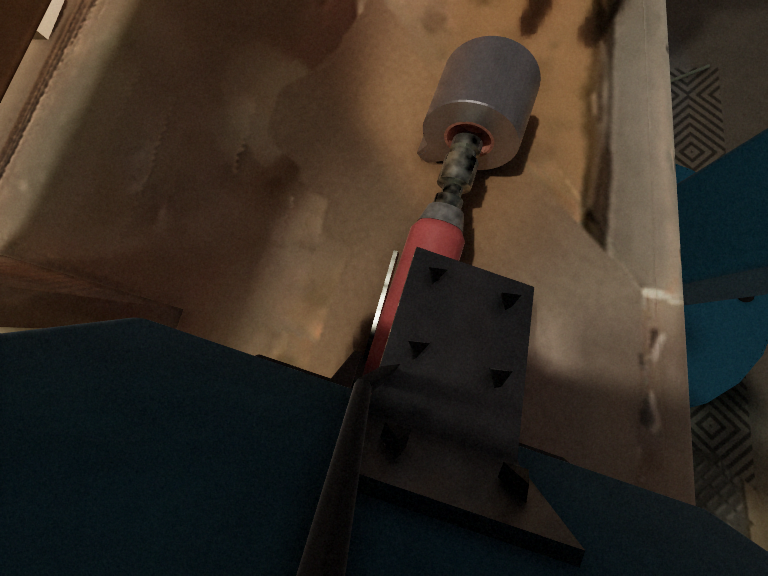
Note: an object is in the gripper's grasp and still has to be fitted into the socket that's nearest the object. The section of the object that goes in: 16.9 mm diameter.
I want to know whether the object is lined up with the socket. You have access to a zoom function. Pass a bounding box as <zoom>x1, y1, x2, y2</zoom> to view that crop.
<zoom>400, 110, 560, 270</zoom>
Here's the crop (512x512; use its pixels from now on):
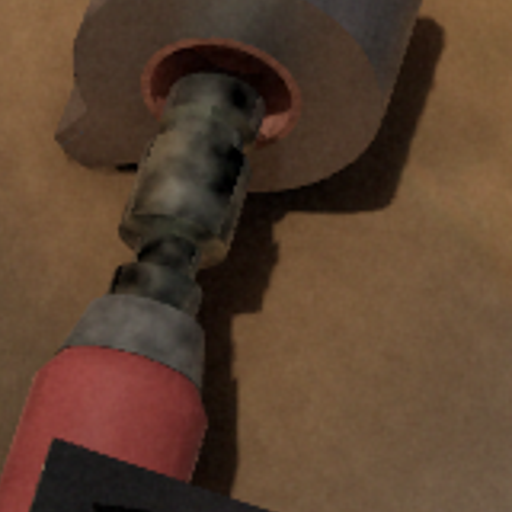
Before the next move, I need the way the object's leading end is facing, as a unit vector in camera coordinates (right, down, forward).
[0.32, -0.95, 0.05]
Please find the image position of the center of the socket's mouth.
(219,98)
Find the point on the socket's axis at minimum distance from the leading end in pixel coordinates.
(215,108)
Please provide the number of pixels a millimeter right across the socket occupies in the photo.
6.4
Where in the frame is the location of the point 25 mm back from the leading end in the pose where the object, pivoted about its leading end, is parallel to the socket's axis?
(166,242)
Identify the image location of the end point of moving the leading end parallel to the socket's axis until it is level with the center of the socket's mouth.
(222,88)
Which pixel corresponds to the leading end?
(218,98)
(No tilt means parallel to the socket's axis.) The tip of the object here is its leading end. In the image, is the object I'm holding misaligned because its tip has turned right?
No
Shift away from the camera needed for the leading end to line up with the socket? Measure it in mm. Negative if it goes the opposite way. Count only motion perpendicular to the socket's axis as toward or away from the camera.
+2.4
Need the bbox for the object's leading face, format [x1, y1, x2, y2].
[171, 66, 267, 127]
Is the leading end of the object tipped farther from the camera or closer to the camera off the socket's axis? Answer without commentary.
Closer
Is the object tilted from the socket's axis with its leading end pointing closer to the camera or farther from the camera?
Closer
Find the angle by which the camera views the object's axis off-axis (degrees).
58
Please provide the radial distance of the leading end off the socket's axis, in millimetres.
2.4
